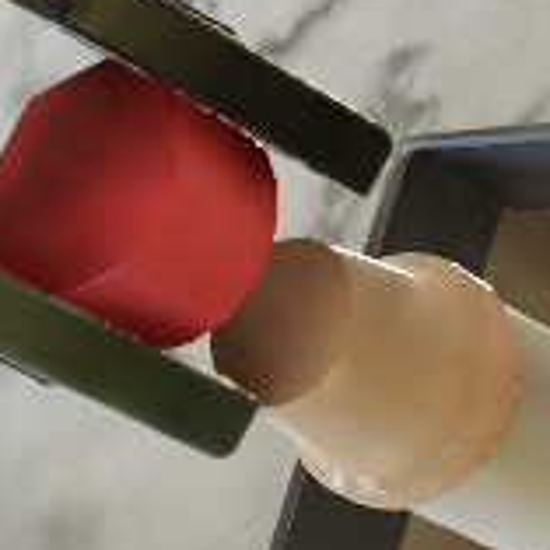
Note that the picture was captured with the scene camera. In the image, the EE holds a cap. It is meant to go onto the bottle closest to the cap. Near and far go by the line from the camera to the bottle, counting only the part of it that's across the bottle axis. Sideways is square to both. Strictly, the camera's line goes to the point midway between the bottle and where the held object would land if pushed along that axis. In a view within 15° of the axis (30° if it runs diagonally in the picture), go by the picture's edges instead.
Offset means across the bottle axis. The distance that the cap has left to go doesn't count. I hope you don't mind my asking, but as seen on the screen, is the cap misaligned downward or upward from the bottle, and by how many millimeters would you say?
Upward, 3.2 mm

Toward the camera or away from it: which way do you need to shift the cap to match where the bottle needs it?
Toward

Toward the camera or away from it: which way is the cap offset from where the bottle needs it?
Away
